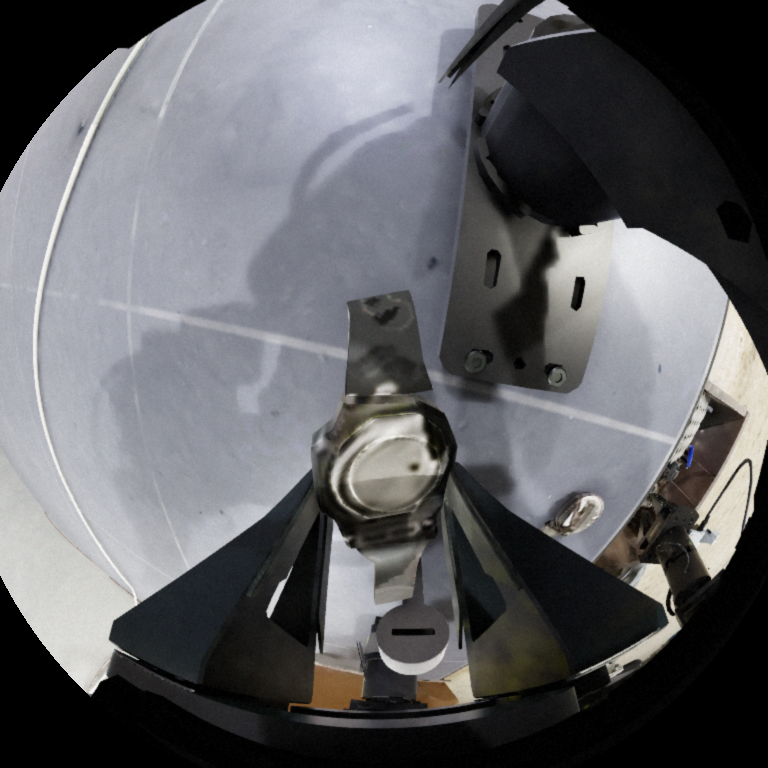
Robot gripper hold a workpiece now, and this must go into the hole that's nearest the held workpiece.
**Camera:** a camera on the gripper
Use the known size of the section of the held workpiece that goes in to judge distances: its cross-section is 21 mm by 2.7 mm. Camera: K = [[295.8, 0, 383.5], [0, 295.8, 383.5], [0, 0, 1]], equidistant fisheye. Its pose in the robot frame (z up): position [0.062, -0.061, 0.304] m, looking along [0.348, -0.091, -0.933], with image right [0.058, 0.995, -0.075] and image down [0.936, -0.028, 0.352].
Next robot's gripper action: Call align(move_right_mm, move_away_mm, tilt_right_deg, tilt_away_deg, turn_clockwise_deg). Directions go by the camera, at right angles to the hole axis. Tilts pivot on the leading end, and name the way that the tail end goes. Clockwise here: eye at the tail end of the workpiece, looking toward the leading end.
align(9.5, -17.3, 0, 0, 17)
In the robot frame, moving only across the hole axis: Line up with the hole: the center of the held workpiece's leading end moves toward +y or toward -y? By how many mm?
+y, 10.6 mm
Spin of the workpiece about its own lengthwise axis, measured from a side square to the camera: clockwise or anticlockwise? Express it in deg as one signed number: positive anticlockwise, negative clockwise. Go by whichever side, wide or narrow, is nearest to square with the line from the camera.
+11
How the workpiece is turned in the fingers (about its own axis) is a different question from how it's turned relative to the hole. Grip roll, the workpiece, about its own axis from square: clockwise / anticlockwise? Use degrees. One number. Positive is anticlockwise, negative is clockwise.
+12
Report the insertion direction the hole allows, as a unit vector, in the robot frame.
[1.00, 0.00, 0.00]
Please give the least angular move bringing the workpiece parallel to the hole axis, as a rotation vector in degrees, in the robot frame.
[0, 0, 0]
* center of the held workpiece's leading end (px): (393, 600)
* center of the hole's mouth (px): (412, 632)
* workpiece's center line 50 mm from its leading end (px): (390, 548)
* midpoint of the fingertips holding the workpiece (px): (383, 480)
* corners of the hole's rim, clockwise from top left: (391, 628), (434, 628), (435, 634), (390, 635)
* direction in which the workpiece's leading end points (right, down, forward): [0.05, 0.93, 0.35]
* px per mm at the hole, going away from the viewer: 1.6
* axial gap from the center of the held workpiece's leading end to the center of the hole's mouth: 7.3 mm
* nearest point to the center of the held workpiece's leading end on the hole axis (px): (413, 627)
